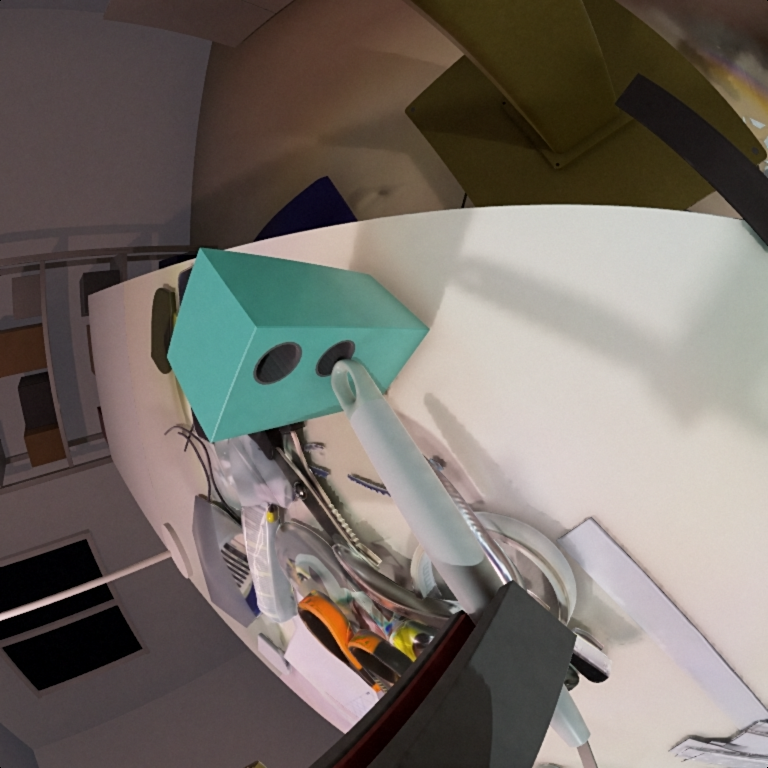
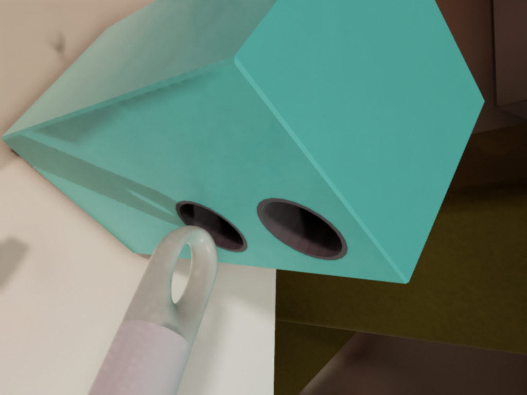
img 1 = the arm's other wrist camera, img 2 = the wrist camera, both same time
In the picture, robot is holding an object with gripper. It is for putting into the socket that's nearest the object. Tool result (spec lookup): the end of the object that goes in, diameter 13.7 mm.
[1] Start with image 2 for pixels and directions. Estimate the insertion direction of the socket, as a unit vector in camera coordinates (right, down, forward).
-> [0.47, -0.76, 0.45]
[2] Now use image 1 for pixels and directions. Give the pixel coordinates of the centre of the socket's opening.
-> [335, 358]
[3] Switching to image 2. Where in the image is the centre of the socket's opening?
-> [211, 227]
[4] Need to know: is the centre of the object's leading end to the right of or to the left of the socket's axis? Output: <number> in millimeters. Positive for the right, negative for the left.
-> -2
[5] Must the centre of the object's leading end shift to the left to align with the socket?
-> No
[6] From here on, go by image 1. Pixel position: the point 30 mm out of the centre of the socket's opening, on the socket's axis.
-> [390, 420]
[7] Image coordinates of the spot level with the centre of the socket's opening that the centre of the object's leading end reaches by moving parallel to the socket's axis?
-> [336, 361]
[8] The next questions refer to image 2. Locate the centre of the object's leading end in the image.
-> [198, 231]
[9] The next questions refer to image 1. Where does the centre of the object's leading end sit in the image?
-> [340, 364]
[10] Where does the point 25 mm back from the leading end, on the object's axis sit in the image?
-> [370, 415]
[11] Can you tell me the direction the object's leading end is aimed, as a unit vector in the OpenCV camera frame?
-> [-0.45, -0.66, 0.60]
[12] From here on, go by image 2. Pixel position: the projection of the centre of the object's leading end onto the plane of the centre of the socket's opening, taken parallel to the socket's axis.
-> [203, 223]
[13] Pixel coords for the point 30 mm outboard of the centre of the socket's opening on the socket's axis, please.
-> [126, 356]
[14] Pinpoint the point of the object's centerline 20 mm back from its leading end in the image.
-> [164, 316]
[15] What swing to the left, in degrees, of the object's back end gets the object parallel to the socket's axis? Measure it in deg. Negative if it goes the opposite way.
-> 10
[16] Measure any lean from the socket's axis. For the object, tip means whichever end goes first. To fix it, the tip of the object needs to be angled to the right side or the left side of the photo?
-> It needs to be angled to the right side.
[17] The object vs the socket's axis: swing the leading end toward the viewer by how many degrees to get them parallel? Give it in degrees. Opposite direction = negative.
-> 14
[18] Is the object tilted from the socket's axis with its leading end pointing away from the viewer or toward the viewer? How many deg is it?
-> 14 deg away
